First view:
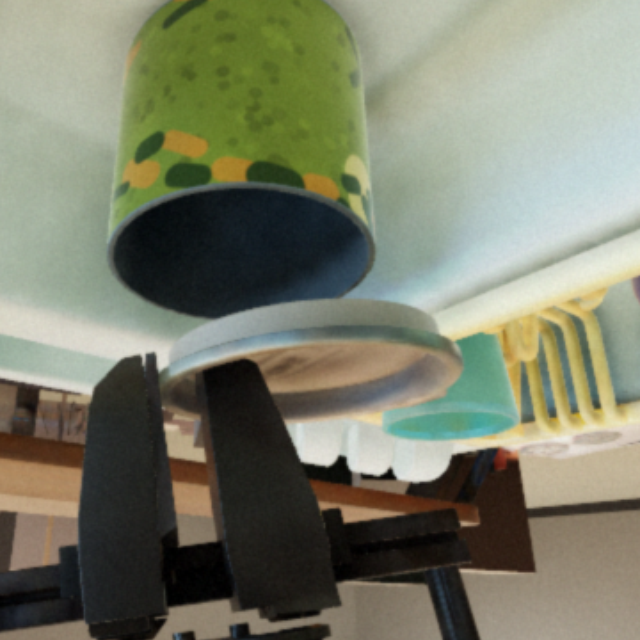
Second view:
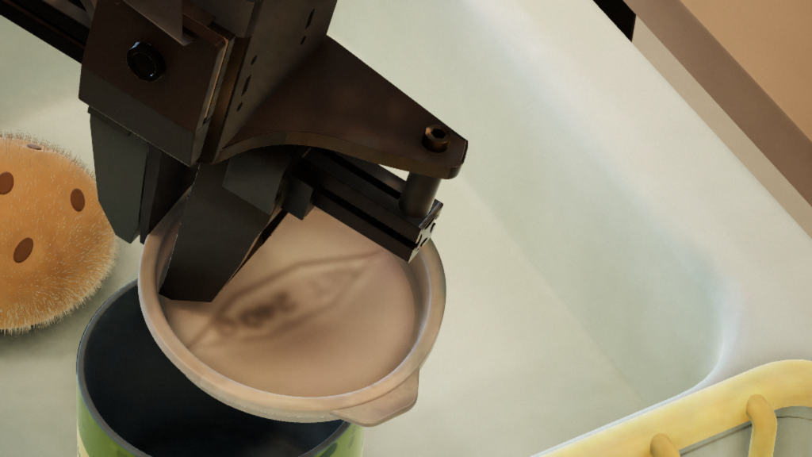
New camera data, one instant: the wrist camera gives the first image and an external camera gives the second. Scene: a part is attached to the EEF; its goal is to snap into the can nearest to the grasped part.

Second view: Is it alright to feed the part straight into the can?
Not yet. Tilt the part's tail end 3 degrees to the left and 5 degrees away from the viewer, pivoting on its leading end. Shift the part 13.4 mm to the left and 4.0 mm away from the viewer. Then push it straight in.
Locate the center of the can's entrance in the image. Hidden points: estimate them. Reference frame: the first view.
(238, 267)
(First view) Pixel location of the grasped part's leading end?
(300, 352)
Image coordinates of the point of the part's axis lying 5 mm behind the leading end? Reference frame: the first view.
(302, 373)
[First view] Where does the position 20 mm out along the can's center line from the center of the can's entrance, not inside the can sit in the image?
(237, 344)
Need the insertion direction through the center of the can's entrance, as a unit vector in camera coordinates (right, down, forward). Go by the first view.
[0.04, -0.94, 0.34]
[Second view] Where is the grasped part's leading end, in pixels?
(289, 310)
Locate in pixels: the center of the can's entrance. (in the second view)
(223, 364)
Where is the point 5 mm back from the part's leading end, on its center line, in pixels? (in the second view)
(291, 295)
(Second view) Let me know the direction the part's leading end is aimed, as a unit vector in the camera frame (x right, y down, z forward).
[-0.12, 0.63, 0.76]
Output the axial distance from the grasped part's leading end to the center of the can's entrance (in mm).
22.7
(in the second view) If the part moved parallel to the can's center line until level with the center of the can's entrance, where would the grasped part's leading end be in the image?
(285, 381)
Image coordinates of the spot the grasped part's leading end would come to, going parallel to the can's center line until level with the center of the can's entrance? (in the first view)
(297, 262)
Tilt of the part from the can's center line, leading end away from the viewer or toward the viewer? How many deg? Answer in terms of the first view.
3 degrees toward
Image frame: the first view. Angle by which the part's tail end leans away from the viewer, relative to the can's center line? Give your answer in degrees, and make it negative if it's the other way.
3
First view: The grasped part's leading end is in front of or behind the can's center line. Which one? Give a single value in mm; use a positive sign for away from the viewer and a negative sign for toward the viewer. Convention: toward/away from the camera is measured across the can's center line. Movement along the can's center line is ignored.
-1.1
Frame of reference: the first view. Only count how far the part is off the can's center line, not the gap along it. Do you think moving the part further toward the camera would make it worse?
Yes
